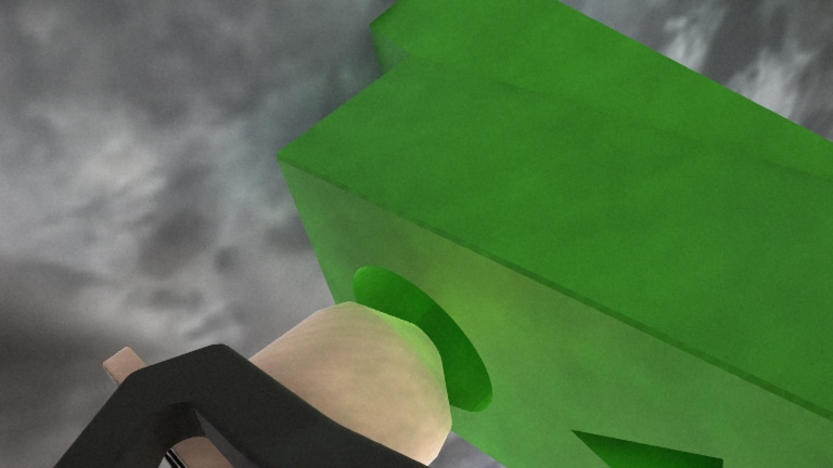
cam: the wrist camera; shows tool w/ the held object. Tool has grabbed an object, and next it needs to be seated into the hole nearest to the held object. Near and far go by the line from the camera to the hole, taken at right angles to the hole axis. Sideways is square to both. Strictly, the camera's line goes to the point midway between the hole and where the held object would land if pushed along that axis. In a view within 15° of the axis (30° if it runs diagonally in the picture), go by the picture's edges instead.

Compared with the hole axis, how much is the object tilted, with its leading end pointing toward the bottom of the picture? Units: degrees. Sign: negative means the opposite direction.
4
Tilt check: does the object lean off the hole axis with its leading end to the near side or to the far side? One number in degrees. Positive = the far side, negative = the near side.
-3
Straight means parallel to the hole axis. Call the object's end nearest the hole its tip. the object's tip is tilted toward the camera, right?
yes
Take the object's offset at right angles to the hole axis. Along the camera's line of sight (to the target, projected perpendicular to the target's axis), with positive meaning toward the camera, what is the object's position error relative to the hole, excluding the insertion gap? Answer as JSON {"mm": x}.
{"mm": 3.8}
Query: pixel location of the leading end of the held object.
(422, 344)
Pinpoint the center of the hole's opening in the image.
(419, 340)
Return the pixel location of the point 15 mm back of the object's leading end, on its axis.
(355, 400)
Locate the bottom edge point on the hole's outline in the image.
(485, 409)
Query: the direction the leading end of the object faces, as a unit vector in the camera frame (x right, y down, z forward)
[0.73, -0.56, 0.40]
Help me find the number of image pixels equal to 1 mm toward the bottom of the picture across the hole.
5.8
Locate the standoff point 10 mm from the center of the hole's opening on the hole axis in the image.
(379, 378)
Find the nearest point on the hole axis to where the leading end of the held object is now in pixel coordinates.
(413, 346)
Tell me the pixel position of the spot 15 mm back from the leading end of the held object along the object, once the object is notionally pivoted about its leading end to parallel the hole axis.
(359, 404)
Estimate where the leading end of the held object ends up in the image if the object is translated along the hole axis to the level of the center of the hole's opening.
(428, 338)
